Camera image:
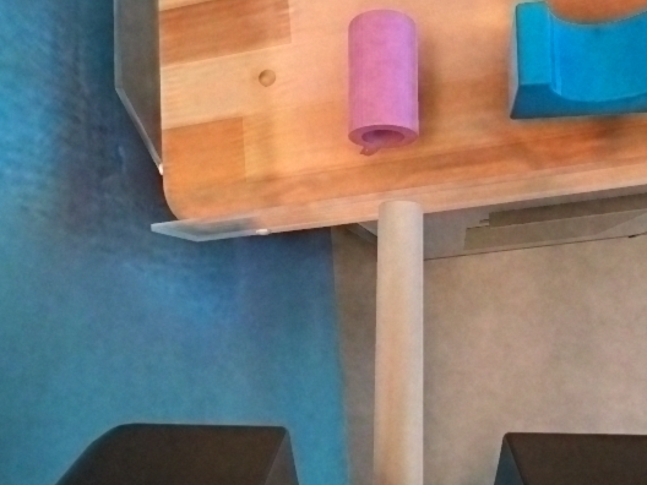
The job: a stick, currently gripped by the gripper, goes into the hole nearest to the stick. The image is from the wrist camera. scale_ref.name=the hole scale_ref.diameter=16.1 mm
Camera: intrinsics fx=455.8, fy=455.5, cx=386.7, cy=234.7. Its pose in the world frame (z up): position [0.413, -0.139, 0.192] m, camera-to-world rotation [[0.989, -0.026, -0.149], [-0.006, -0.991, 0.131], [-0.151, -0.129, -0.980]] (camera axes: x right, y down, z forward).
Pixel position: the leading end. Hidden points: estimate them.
(400, 205)
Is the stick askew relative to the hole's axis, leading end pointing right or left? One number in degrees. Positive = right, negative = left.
1.5
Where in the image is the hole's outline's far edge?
(383, 144)
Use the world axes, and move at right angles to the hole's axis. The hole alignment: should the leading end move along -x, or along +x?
-x
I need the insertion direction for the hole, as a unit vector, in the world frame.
[0.00, 1.00, 0.00]
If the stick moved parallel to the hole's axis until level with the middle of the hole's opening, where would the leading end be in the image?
(399, 125)
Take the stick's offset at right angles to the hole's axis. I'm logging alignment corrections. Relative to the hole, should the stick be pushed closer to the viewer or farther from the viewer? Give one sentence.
It should be pushed farther from the viewer.
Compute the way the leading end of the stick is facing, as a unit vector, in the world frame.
[0.02, 1.00, -0.06]
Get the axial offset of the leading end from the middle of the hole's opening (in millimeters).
28.1 mm
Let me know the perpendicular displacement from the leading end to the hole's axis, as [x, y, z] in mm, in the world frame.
[-7.7, 0.0, -11.1]
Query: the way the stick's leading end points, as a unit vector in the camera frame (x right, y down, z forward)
[0.02, -0.98, 0.18]
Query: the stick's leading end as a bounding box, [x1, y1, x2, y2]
[378, 199, 423, 210]
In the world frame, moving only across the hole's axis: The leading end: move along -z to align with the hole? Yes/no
Yes
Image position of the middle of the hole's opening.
(383, 137)
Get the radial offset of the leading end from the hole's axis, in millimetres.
13.5 mm
